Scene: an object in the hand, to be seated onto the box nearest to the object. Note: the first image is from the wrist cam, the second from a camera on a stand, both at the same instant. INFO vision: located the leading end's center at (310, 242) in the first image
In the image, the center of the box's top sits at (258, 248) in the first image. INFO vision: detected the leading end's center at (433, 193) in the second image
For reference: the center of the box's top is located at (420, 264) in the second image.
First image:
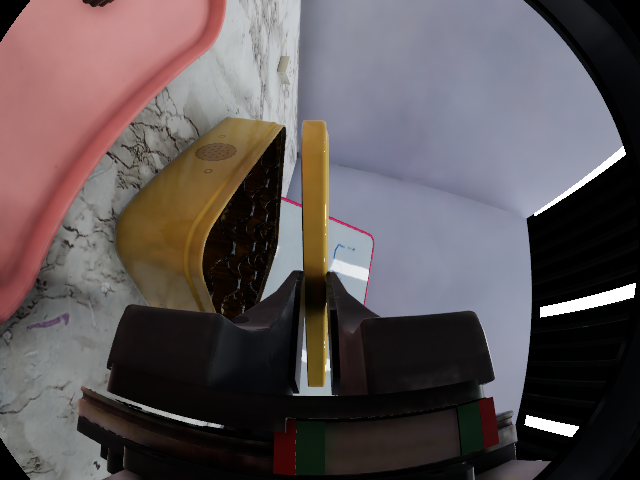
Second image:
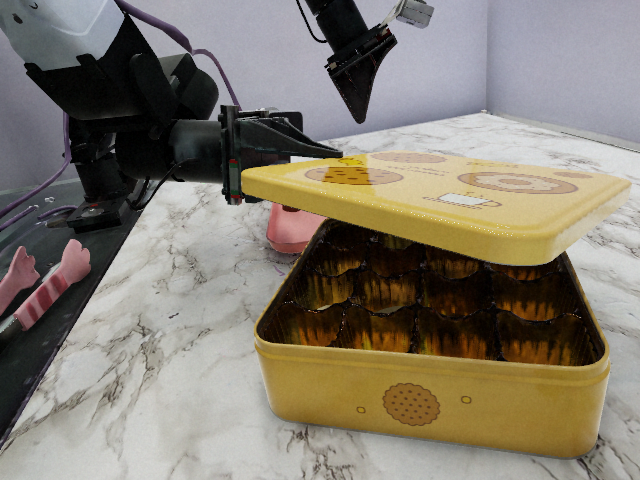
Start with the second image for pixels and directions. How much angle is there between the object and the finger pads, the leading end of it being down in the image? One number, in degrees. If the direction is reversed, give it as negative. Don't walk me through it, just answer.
90
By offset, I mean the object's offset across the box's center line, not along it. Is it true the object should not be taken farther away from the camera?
Yes
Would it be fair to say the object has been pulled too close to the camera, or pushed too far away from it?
pushed
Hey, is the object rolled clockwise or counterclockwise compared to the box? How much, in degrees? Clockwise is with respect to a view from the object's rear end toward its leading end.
27° clockwise
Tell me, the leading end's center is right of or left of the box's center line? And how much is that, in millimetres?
9.8 mm right
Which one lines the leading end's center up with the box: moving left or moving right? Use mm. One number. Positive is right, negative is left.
-9.8
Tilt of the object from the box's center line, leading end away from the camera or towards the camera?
Towards
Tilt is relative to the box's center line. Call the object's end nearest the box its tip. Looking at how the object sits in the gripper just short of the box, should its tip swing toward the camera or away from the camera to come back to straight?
Its tip should swing 8° away from the camera.
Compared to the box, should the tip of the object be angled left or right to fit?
Right.
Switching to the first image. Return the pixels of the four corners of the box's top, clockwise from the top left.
(288, 119), (278, 246), (238, 372), (194, 253)
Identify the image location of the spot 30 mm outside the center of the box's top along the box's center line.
(290, 254)
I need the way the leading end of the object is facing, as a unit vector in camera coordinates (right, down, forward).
[-1.00, 0.00, 0.01]
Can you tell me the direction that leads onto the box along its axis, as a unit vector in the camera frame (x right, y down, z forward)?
[-0.98, -0.20, -0.01]
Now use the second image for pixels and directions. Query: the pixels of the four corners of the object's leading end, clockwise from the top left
(227, 190), (395, 162), (633, 197), (533, 276)
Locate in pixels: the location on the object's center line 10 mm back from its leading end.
(435, 178)
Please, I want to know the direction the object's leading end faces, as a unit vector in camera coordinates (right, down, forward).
[-0.02, 0.95, 0.32]
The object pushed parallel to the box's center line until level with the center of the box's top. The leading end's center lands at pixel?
(435, 256)
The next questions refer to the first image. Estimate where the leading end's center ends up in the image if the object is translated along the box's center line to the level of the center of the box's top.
(260, 232)
